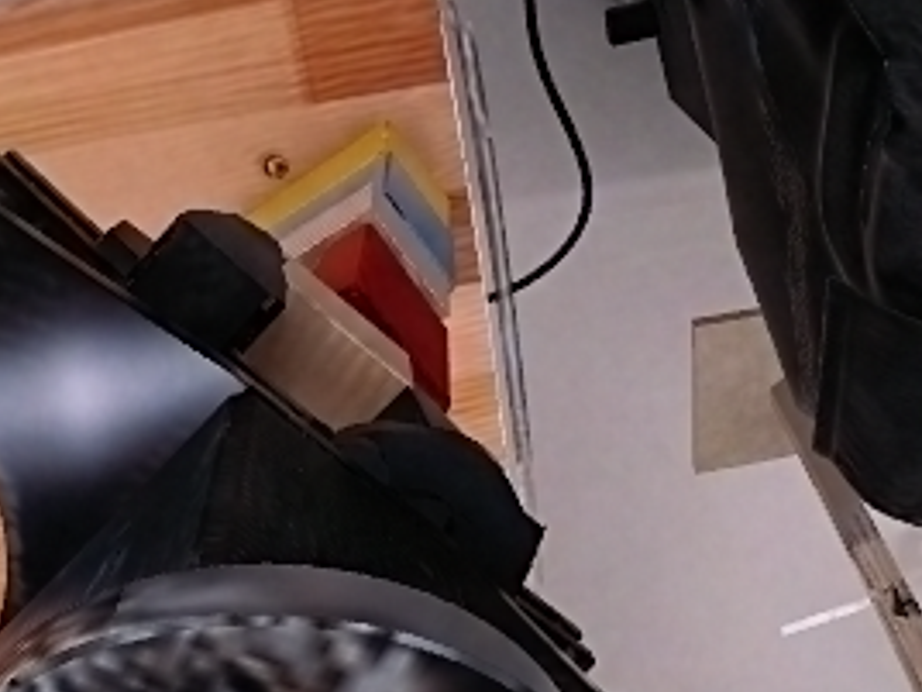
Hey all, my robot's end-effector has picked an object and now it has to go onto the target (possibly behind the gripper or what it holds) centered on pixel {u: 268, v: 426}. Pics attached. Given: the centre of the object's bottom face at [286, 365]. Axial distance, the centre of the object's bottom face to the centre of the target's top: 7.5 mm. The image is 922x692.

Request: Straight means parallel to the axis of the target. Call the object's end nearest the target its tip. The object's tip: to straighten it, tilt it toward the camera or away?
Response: Toward, by 11°.
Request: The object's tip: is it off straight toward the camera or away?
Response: Away, by 11°.
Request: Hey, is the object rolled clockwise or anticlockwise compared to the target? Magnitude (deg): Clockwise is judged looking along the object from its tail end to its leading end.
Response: Anticlockwise, 14°
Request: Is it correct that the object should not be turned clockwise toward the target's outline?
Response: No
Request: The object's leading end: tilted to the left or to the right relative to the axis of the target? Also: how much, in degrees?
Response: Left, 1°
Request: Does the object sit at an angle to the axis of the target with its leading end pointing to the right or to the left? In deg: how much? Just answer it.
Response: Left, 1°
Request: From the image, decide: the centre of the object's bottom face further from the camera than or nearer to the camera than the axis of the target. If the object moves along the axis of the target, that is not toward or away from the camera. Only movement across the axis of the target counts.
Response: Nearer
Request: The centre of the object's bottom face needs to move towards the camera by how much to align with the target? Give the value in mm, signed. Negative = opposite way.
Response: -18.6
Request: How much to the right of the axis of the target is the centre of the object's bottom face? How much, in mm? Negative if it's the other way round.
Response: 0.1
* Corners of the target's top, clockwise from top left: [98, 433], [357, 283], [454, 411], [196, 539]
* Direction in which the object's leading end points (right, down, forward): [0.04, -0.15, 0.99]
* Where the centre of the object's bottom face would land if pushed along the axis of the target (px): [292, 343]
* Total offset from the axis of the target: 18.6 mm
